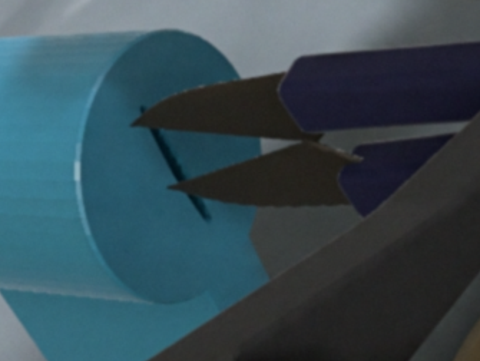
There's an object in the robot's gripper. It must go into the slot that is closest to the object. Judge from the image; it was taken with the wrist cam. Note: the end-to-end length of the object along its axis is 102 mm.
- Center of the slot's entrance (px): (176, 165)
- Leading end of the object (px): (147, 156)
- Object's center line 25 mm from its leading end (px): (283, 144)
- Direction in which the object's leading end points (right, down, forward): [-0.74, 0.12, 0.67]
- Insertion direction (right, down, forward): [-0.75, 0.04, 0.66]
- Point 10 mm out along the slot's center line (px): (228, 167)
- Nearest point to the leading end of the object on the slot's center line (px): (188, 166)
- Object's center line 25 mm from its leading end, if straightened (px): (286, 159)
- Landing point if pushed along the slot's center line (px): (135, 156)
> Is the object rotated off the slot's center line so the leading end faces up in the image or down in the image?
Down
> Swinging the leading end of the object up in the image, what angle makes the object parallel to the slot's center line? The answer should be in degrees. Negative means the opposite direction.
+4
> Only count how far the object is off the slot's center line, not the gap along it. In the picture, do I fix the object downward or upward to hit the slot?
Fix it downward in the picture.
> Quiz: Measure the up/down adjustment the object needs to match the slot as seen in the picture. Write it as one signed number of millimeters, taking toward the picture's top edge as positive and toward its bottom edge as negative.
-1 mm
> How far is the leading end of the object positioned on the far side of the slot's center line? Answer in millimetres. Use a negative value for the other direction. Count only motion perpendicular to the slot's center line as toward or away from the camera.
-9
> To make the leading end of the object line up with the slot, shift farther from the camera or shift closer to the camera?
Farther
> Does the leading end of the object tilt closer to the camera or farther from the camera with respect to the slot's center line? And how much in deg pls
1° farther
